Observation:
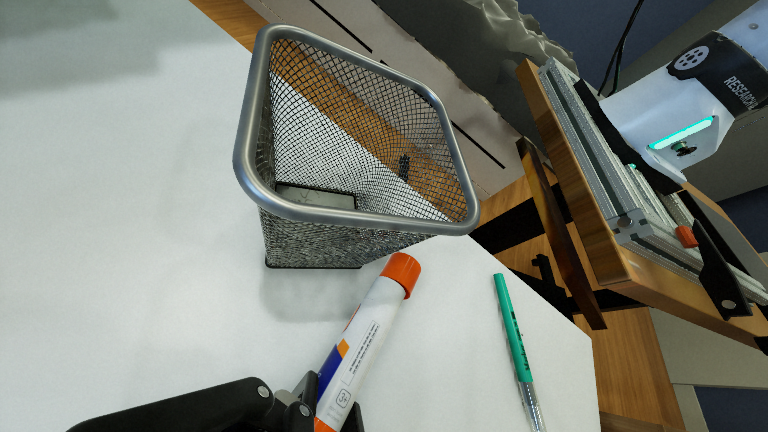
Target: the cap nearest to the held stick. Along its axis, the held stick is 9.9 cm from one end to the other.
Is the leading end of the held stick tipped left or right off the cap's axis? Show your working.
Leading end at (390, 287)
50 mm back along its center line: (353, 353)
If it were straight, that would be at (355, 355)
The difference has a component of 2.5 px left
At about 1.67 px/mm, that's 2.5 / 1.67 = 1.5 mm
Its tail end leans asin(1.5 / 50) = 2° that way, so its leading end points right
Final answer: Right
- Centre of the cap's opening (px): (393, 288)
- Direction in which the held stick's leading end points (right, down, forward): [0.46, -0.62, 0.63]
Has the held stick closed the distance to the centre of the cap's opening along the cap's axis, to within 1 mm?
Yes
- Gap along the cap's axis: 0.6 mm
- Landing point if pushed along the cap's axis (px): (390, 286)
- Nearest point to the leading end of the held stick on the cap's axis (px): (392, 289)
